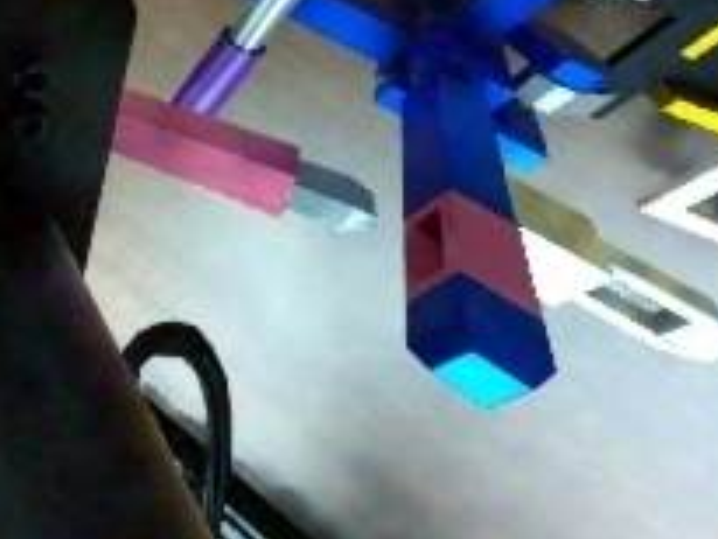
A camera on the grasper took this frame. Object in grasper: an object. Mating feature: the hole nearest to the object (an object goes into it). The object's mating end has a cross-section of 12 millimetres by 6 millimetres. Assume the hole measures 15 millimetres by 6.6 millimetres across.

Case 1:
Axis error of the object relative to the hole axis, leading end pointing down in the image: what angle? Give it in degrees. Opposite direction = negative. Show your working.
Leading end at (372, 212)
30 mm back along its center line: (201, 149)
If it were straight, that would be at (218, 119)
The difference has a component of 34.6 px down in the image
At about 4.81 px/mm, that's 34.6 / 4.81 = 7.2 mm
Its tail end leans asin(7.2 / 30) = 14° that way, so its leading end points up in the image
So: -14
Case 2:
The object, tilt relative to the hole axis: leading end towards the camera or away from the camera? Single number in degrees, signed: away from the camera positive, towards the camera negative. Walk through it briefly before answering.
If it were straight, the object would be seen about 71° from end-on
It's seen about 78° from end-on
Its tail end leans 78 - 71 = 7° away from the camera, so its leading end points towards the camera
So: -7
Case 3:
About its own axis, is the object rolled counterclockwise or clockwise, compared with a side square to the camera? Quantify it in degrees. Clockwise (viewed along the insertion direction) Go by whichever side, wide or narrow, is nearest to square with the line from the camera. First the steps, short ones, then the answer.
Across its leading end, its midline runs from (367, 222) to (377, 203)
Square to the camera, that would run from (368, 223) to (376, 201)
So it's rolled about 26° clockwise
So: Clockwise, 26°
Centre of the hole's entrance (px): (428, 244)
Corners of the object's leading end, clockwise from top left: (374, 190), (379, 217), (369, 236), (365, 208)
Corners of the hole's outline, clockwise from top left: (413, 226), (440, 207), (445, 265), (415, 284)
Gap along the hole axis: 10.5 mm
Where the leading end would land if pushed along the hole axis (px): (433, 250)
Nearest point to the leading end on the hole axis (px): (368, 208)
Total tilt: 15°
